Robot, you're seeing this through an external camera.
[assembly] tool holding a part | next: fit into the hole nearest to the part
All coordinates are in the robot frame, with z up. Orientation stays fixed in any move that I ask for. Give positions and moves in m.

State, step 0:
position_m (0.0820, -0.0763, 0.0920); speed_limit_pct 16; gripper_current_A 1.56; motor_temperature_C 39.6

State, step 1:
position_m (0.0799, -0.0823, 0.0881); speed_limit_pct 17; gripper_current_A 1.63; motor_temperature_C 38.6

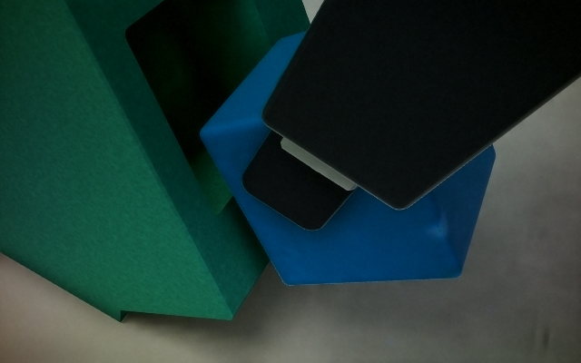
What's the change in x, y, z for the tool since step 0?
(-0.0021, -0.0060, -0.0039)
